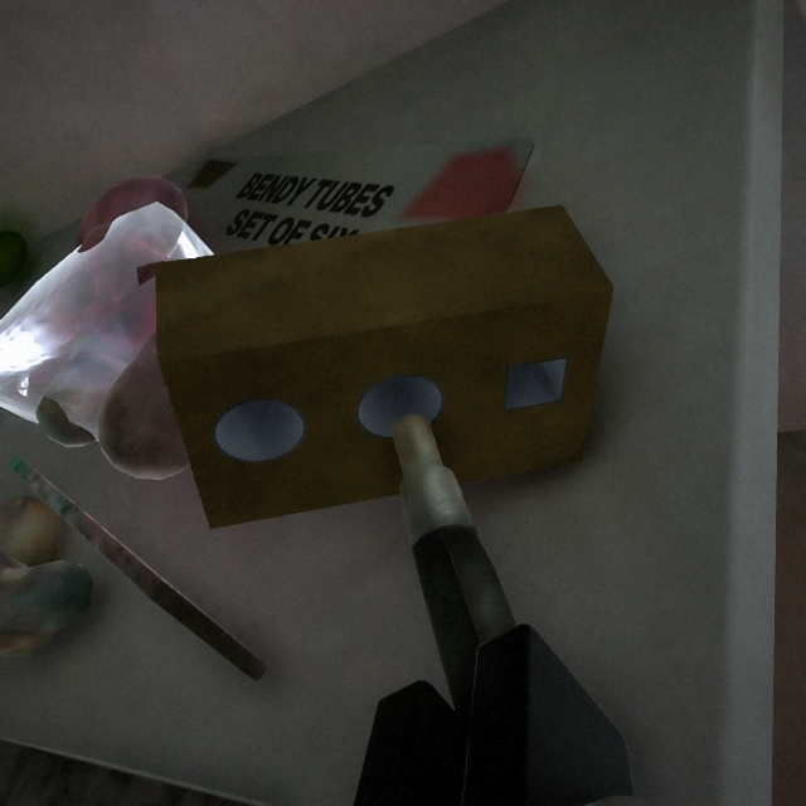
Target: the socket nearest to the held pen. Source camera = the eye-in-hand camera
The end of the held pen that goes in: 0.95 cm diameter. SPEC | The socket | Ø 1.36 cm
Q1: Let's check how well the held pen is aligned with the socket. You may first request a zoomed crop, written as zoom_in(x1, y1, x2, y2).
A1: zoom_in(260, 350, 530, 620)
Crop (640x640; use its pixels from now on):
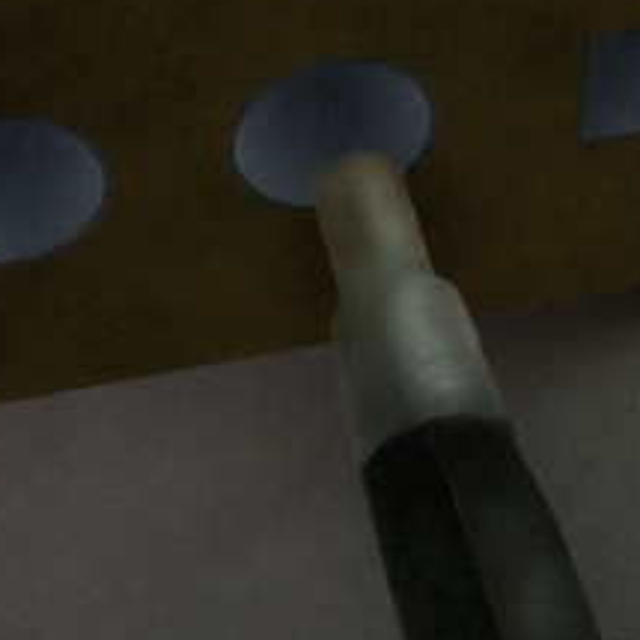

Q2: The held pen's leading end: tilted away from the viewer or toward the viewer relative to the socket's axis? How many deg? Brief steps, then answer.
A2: If it were straight, the held pen would be seen about 48° from end-on
It's seen about 52° from end-on
Its rear end leans 52 - 48 = 4° away from the viewer, so its leading end points toward the viewer
Final answer: 4 deg toward

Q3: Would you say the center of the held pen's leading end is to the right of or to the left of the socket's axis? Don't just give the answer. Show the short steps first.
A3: Leading end at [355, 179], socket at [333, 136]
Gap along the axis ≈ 4.4 mm
Pushed straight in, it lands at [341, 133]
Its miss has a component of 8.8 px to the right
Scale that way ≈ 14.6 px/mm
Offset = 8.8 / 14.6 = 0.6 mm
Final answer: Right

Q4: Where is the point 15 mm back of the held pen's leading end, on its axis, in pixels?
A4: [413, 360]

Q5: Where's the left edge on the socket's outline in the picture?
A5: [237, 165]

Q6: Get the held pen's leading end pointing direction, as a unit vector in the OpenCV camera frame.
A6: [-0.23, -0.73, 0.64]

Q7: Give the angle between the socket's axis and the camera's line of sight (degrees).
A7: 47
